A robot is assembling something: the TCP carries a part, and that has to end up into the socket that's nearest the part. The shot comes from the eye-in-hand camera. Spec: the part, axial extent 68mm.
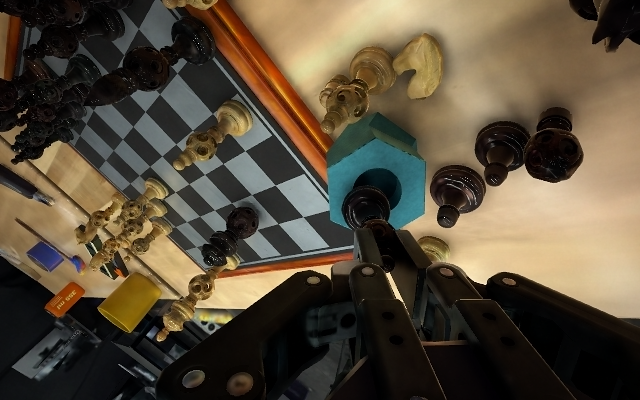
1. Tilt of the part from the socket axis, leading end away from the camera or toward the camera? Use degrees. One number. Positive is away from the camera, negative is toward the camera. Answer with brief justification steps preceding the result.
Leading end at (364, 207)
50 mm back along its center line: (378, 248)
If it were straight, that would be at (375, 249)
The difference has a component of 0.8 px toward the camera
At about 1.89 px/mm, that's 0.8 / 1.89 = 0.4 mm
Its back end leans asin(0.4 / 50) = 0° that way
=> 0
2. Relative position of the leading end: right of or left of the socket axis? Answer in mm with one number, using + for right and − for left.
-9.4
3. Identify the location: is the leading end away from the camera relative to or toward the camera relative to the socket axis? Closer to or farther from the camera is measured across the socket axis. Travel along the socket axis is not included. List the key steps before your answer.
Leading end at (364, 207), socket at (376, 192)
Gap along the axis ≈ 2.7 mm
Pushed straight in, it lands at (364, 205)
Its miss has a component of 9.3 px away from the camera
Scale that way ≈ 1.56 px/mm
Offset = 9.3 / 1.56 = 6.0 mm
=> away
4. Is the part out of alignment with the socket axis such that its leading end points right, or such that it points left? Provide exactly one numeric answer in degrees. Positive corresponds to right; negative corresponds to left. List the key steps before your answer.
Leading end at (364, 207)
50 mm back along its center line: (378, 248)
If it were straight, that would be at (375, 249)
The difference has a component of 3.1 px right
At about 2.17 px/mm, that's 3.1 / 2.17 = 1.4 mm
Its back end leans asin(1.4 / 50) = 2° that way, so its leading end points left
=> -2
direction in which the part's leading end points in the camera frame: [-0.01, -0.36, 0.93]
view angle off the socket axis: 22°
